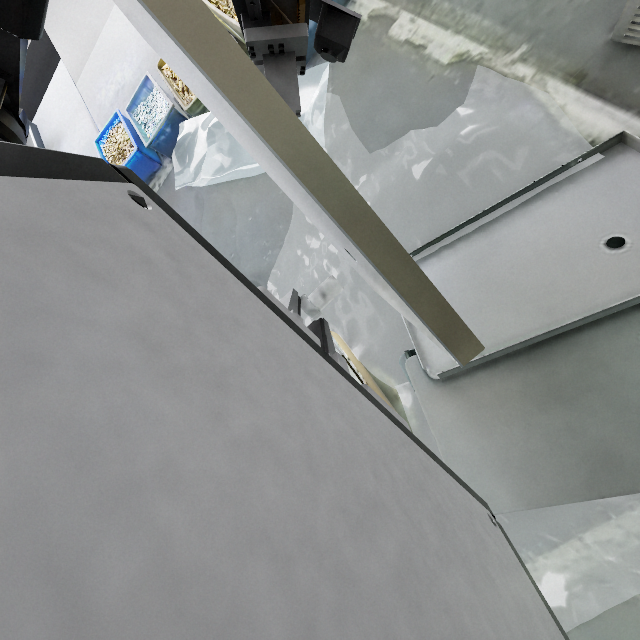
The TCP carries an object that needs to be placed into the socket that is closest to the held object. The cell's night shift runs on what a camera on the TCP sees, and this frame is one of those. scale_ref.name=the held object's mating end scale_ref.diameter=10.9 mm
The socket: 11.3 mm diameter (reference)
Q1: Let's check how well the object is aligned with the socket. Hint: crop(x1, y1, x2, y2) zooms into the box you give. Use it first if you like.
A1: crop(280, 210, 400, 330)
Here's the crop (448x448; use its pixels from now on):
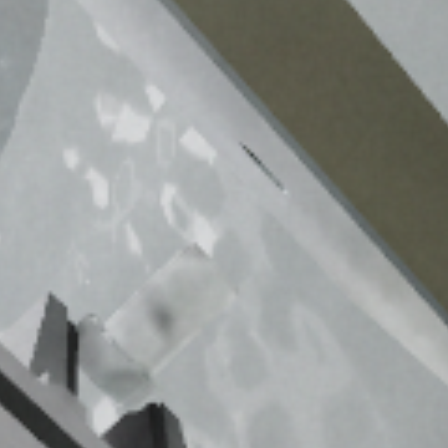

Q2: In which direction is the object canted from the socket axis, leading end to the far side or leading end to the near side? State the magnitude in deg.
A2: 2° to the far side

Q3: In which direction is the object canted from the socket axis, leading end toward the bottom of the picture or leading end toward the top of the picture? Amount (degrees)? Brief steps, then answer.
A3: Leading end at [217, 265]
20 mm back along its center line: [121, 356]
If it were straight, that would be at [122, 356]
The difference has a component of 0.7 px toward the top of the picture
At about 6.54 px/mm, that's 0.7 / 6.54 = 0.1 mm
Its tail end leans asin(0.1 / 20) = 0° that way
So: 0°
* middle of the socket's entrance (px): [265, 169]
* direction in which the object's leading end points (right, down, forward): [0.72, -0.68, -0.12]
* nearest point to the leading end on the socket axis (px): [193, 239]
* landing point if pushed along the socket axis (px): [291, 195]
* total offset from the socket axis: 5.9 mm
